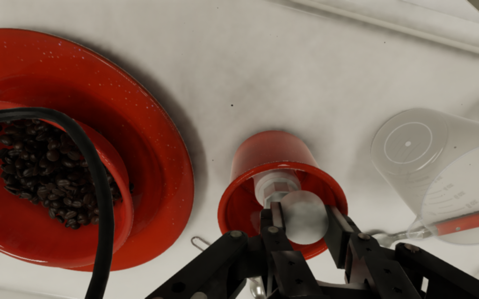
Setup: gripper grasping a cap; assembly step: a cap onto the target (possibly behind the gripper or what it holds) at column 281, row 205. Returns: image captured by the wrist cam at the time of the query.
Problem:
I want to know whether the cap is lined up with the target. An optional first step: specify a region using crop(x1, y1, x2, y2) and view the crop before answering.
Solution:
crop(250, 140, 360, 250)
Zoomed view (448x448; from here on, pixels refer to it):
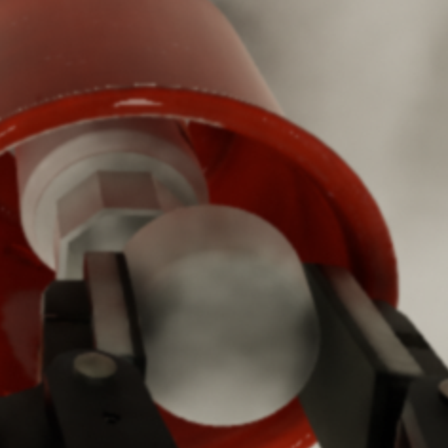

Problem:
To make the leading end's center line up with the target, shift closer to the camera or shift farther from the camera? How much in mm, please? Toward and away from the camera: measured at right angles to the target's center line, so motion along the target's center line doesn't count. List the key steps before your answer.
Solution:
Leading end at (206, 294), target at (127, 265)
Gap along the axis ≈ 14.4 mm
Pushed straight on, it lands at (190, 241)
Its miss has a component of 10.3 px closer to the camera
Scale that way ≈ 4.48 px/mm
Offset = 10.3 / 4.48 = 2.3 mm
=> 2.3 mm farther

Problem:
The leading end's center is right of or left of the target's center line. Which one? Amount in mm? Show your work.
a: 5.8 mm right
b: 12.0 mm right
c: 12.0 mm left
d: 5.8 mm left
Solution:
Leading end at (206, 294), target at (127, 265)
Gap along the axis ≈ 14.4 mm
Pushed straight on, it lands at (190, 241)
Its miss has a component of 67.1 px right
Scale that way ≈ 5.57 px/mm
Offset = 67.1 / 5.57 = 12.0 mm
=> b

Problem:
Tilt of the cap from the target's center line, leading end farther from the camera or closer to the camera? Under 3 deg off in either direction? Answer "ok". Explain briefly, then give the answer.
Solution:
If it were straight, the cap would be seen about 41° from end-on
It's seen about 30° from end-on
Its tail end leans 41 - 30 = 11° closer to the camera, so its leading end points farther from the camera
=> Farther

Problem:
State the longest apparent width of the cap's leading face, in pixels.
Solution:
197

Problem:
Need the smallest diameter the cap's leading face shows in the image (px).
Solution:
174

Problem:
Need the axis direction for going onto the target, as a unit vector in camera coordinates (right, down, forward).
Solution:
[0.03, -0.42, 0.91]

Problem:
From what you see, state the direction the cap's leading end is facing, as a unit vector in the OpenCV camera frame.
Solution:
[0.09, -0.25, 0.96]

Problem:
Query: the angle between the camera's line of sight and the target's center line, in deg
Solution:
39

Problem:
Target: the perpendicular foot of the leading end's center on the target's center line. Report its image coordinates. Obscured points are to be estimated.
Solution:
(138, 319)
